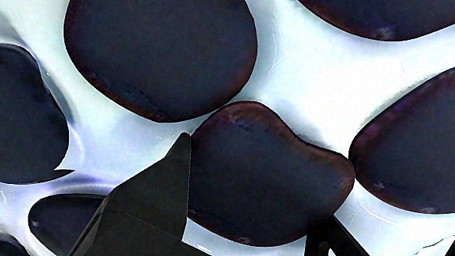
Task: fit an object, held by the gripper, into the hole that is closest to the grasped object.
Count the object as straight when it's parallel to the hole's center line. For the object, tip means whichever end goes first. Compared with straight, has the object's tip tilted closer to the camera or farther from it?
Farther from the camera.
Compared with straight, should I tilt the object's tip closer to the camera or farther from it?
Closer to the camera.
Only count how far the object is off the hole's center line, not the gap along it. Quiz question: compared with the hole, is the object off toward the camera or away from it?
Toward it
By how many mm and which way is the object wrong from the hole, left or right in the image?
0.8 mm left
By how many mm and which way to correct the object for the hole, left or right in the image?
0.8 mm right
